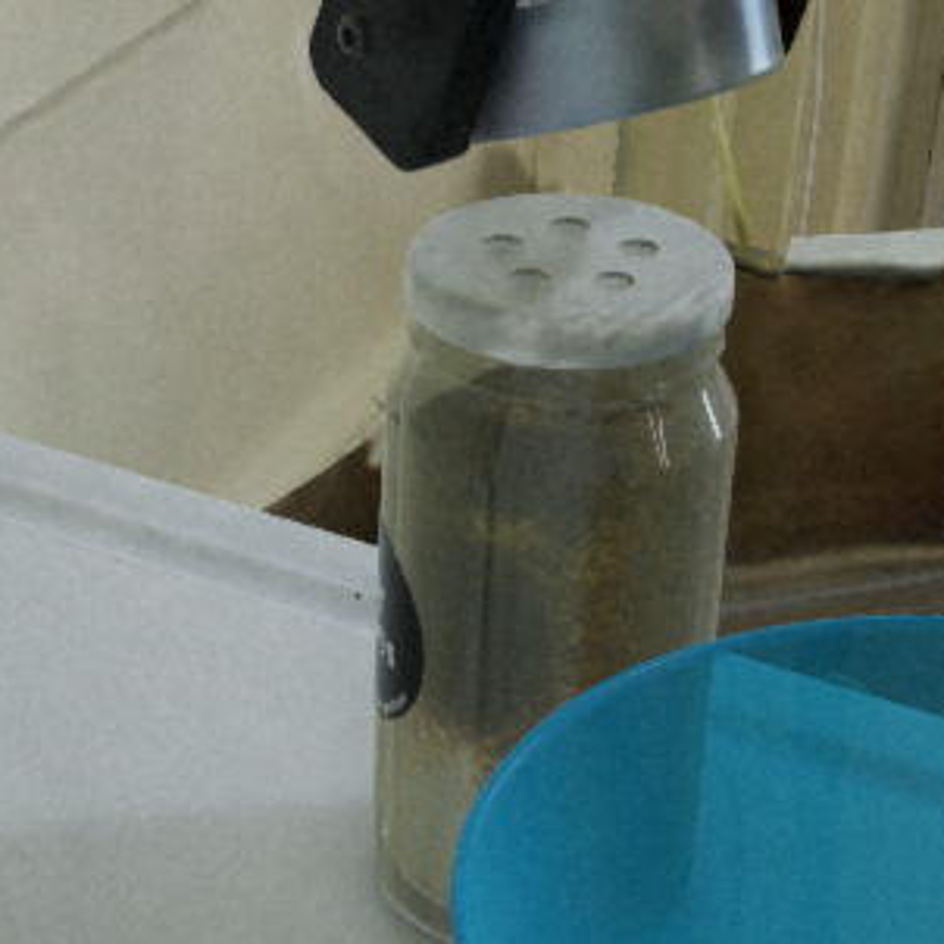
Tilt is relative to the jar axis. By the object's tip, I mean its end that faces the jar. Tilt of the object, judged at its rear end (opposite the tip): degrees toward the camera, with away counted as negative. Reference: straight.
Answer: -15°
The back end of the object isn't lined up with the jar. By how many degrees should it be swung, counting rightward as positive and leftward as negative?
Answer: +14°
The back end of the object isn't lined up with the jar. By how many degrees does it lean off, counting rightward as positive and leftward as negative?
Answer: -14°
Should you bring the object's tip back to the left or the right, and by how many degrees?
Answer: The left, 14°
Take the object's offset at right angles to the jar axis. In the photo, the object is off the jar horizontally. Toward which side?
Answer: The right side
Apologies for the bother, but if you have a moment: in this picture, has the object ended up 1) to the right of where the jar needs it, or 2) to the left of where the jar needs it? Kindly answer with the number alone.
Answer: 1
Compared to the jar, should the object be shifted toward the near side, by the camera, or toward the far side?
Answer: Toward the near side, 1.9 mm.
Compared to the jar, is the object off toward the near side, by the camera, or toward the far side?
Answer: Toward the far side, 1.9 mm.
